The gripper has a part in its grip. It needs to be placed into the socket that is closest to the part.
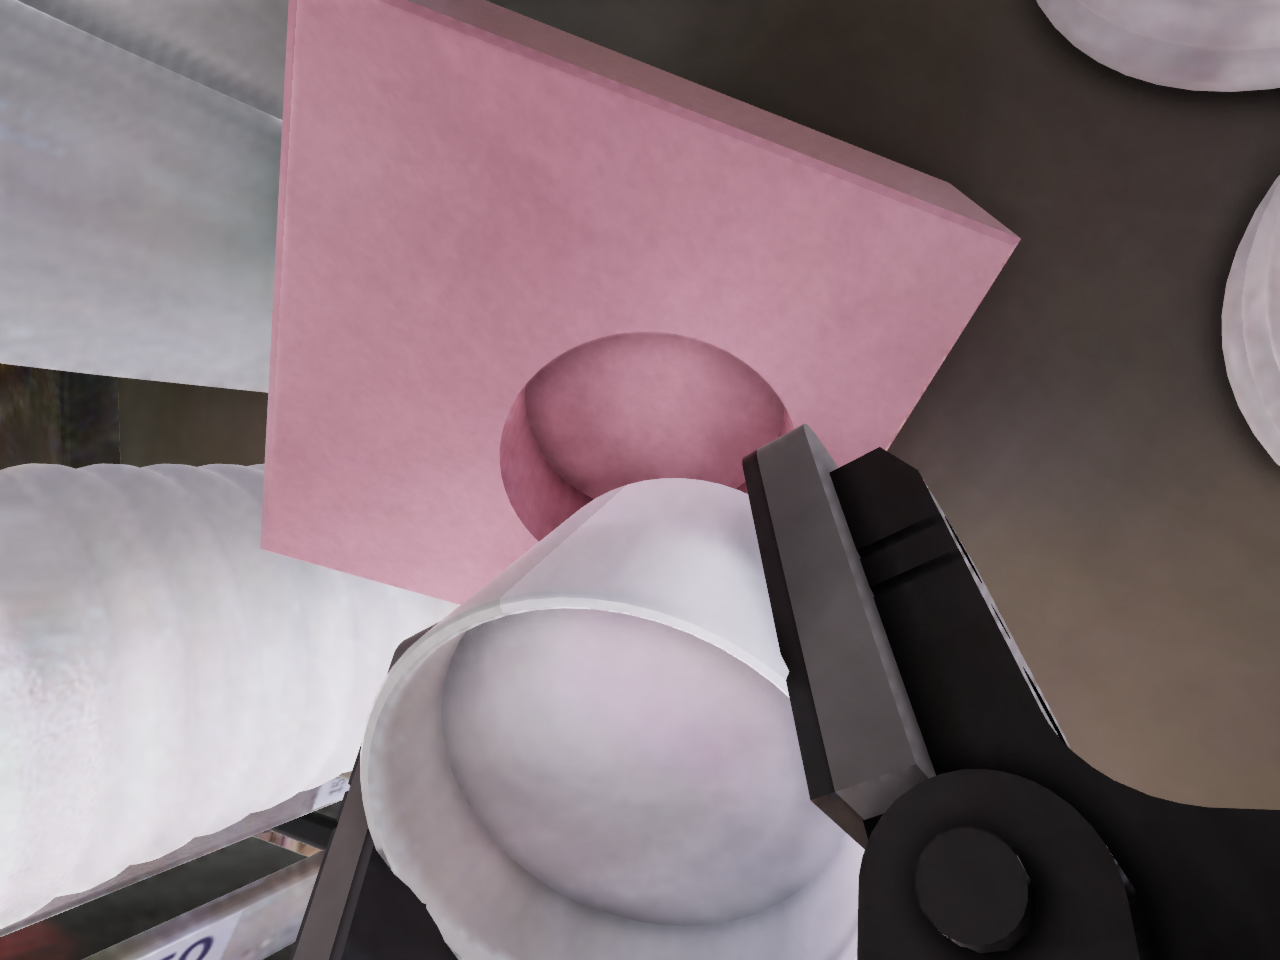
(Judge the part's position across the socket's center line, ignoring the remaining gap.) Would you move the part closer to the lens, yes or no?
Yes

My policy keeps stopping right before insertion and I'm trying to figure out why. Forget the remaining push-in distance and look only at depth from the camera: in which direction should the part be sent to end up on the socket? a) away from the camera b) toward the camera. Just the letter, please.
b

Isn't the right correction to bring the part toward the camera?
Yes

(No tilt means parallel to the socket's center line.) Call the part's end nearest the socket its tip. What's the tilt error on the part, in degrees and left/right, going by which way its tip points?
11° right

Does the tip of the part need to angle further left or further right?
Further left

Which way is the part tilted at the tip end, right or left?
Right

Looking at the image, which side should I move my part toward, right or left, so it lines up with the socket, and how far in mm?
Left, 6 mm

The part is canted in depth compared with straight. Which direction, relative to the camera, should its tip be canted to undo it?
Toward the camera

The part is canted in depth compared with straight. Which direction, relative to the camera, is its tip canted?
Away from the camera
